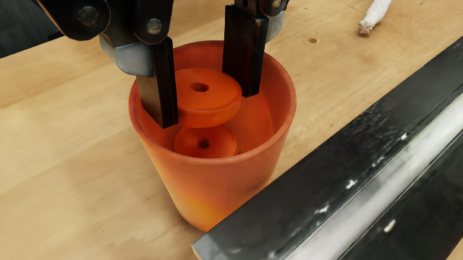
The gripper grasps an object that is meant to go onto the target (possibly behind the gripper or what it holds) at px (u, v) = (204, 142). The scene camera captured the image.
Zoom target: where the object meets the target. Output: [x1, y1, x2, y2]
[80, 40, 280, 240]
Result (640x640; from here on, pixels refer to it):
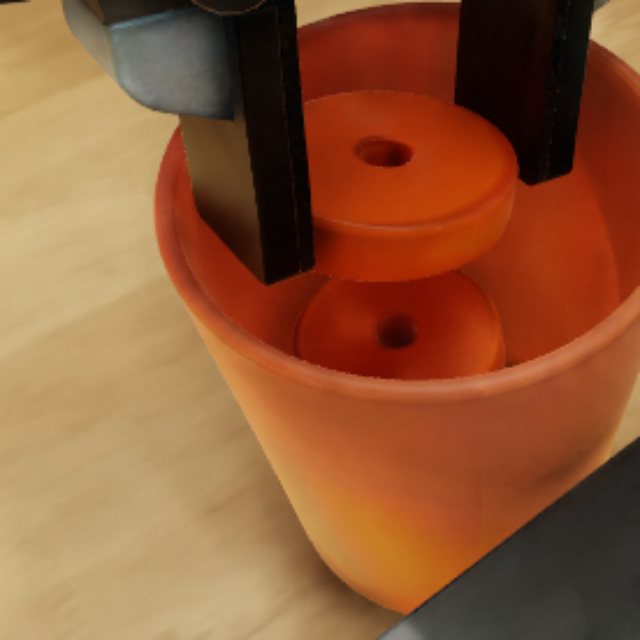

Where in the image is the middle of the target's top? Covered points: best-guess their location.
[396, 330]

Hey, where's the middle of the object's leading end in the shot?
[381, 207]

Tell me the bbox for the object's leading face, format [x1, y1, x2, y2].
[251, 142, 510, 286]

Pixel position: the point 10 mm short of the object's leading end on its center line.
[381, 148]

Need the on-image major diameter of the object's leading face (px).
259

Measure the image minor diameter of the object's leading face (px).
144

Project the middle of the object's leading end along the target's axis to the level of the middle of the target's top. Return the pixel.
[395, 354]

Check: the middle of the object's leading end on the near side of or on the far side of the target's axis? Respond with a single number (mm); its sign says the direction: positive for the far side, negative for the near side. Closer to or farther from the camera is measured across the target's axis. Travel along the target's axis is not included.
-5.2

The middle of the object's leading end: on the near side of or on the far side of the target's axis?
near side

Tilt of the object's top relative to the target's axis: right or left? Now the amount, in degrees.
4° right

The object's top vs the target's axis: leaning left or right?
right

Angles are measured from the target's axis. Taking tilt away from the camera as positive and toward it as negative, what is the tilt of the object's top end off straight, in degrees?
+12°

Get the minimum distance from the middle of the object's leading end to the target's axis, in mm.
5.3
